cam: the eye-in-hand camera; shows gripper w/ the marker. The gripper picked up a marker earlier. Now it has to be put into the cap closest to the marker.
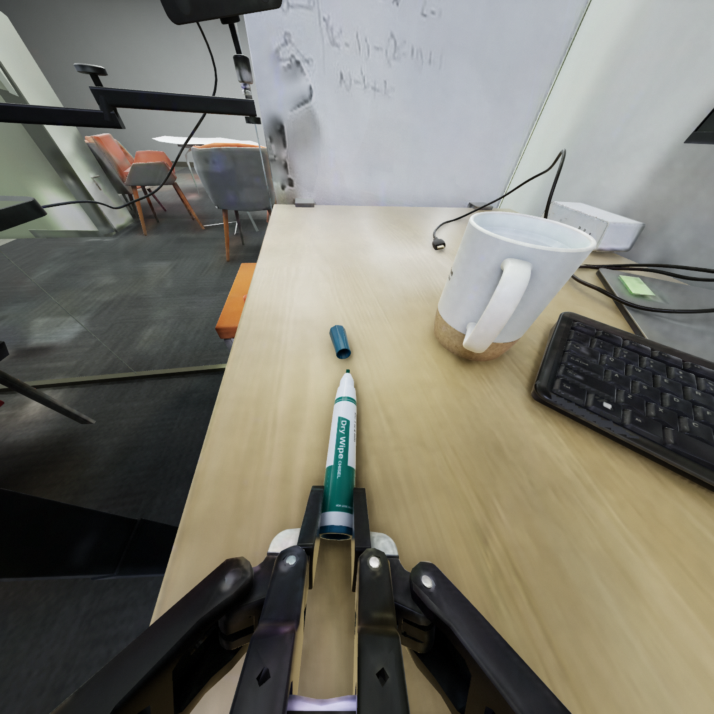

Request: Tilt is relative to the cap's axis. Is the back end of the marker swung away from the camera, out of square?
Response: No
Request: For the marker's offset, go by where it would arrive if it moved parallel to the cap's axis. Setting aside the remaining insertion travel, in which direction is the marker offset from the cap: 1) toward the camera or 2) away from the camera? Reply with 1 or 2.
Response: 2
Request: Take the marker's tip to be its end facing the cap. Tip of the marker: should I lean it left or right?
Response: Left.
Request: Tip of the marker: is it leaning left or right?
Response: Right.
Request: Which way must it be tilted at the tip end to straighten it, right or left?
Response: left
